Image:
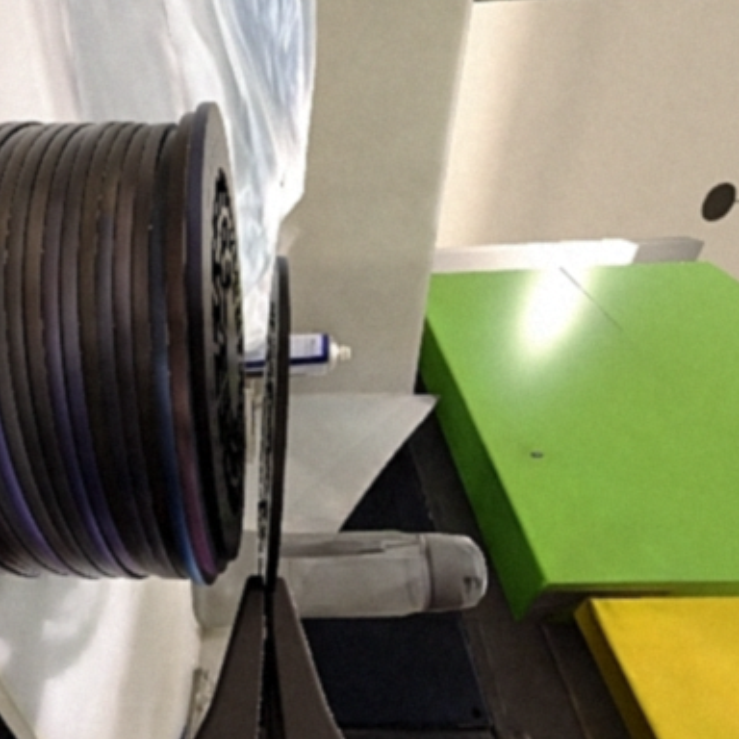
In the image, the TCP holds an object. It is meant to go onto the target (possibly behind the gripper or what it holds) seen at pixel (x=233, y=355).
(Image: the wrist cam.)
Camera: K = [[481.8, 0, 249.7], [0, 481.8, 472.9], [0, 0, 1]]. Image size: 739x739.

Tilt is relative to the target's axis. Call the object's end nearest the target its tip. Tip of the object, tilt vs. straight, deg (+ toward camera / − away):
3°
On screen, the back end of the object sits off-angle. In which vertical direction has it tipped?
Down
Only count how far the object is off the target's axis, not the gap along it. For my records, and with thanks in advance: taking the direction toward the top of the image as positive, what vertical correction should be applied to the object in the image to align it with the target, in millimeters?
+24 mm
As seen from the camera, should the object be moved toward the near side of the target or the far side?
near
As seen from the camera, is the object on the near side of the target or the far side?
far
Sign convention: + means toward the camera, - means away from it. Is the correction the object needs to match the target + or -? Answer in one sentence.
The correction is +.
